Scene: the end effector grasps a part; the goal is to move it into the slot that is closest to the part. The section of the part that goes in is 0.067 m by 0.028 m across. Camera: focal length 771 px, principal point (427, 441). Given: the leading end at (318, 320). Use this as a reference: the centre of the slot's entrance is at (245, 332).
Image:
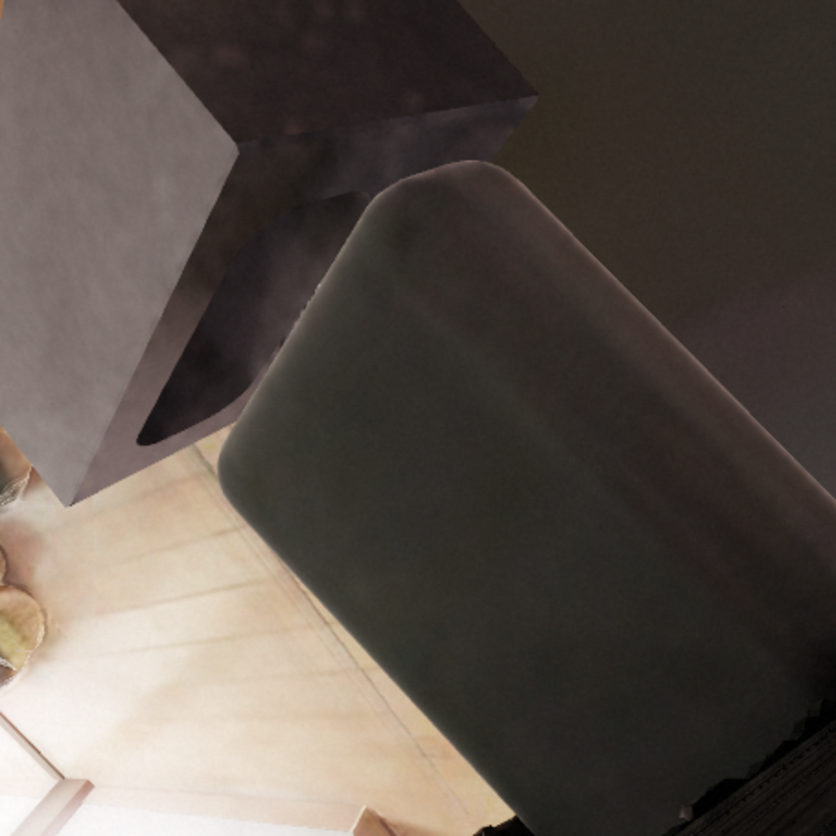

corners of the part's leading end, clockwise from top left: (371, 176), (459, 149), (285, 407), (205, 456)
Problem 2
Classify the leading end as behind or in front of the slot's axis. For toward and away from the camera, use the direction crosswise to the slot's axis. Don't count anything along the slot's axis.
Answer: in front
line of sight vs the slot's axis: 71.5°
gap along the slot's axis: 15.6 mm
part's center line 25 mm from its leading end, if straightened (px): (427, 452)
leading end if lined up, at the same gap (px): (297, 397)
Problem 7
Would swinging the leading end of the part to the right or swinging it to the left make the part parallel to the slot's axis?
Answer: right
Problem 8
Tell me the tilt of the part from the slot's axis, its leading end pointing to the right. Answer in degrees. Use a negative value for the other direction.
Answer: -3.8
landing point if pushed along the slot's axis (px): (251, 239)
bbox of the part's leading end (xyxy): [205, 149, 459, 456]
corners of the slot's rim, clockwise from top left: (255, 216), (388, 182), (238, 403), (125, 458)
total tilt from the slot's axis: 3.8°
